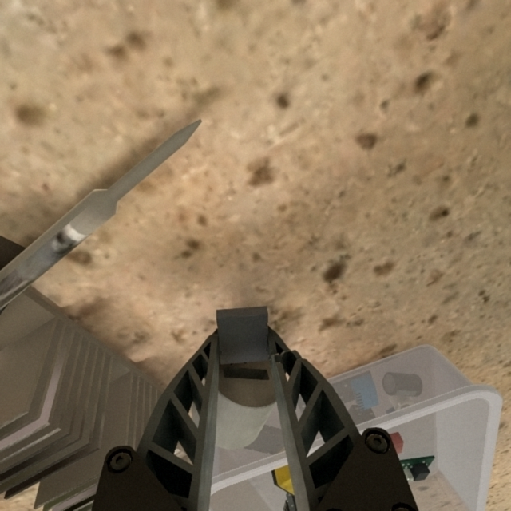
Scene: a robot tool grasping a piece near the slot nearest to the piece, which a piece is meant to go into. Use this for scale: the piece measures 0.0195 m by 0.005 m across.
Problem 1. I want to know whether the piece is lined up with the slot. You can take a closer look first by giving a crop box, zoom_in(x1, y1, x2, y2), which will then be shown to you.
zoom_in(180, 290, 300, 410)
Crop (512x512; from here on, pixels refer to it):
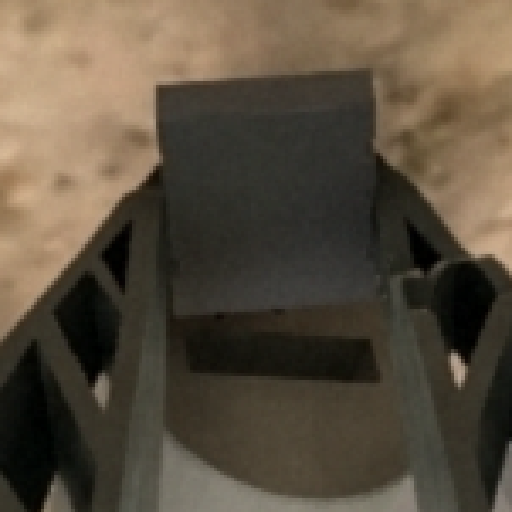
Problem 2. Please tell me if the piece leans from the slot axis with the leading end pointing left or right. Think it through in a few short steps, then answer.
Leading end at (274, 311)
20 mm back along its center line: (267, 162)
If it were straight, that would be at (341, 166)
The difference has a component of 68.4 px left
At about 10.86 px/mm, that's 68.4 / 10.86 = 6.3 mm
Its back end leans asin(6.3 / 20) = 18° that way, so its leading end points right
Answer: Right
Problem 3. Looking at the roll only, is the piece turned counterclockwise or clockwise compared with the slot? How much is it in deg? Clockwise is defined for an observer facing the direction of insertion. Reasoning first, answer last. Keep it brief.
Across its leading end, its midline runs from (208, 317) to (340, 306)
Matched to the slot, that would run from (209, 323) to (339, 300)
So it's rolled about 6° clockwise
Answer: 6 degrees clockwise
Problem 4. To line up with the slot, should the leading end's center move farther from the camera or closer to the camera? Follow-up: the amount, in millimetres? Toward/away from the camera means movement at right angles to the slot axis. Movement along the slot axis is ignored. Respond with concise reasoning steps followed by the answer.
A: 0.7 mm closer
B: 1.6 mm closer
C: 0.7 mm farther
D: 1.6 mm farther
Leading end at (274, 311), slot at (283, 355)
Gap along the axis ≈ 3.2 mm
Pushed straight in, it lands at (264, 333)
Its miss has a component of 11.6 px farther from the camera
Scale that way ≈ 7.45 px/mm
Offset = 11.6 / 7.45 = 1.6 mm
Answer: B
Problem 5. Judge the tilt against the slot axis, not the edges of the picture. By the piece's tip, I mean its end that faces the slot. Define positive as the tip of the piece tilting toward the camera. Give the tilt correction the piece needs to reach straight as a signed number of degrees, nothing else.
8
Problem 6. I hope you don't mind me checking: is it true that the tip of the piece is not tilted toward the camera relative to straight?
Yes
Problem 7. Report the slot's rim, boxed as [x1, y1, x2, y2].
[182, 326, 382, 384]
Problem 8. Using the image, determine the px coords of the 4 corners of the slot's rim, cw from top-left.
(182, 326), (370, 339), (382, 384), (189, 372)
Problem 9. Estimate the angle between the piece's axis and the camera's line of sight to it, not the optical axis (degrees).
42
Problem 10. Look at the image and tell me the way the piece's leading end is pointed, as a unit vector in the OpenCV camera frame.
[0.02, 0.84, 0.54]
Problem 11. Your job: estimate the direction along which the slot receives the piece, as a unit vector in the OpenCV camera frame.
[-0.32, 0.81, 0.49]
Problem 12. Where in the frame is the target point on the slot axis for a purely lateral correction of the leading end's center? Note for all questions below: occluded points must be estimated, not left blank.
(293, 334)
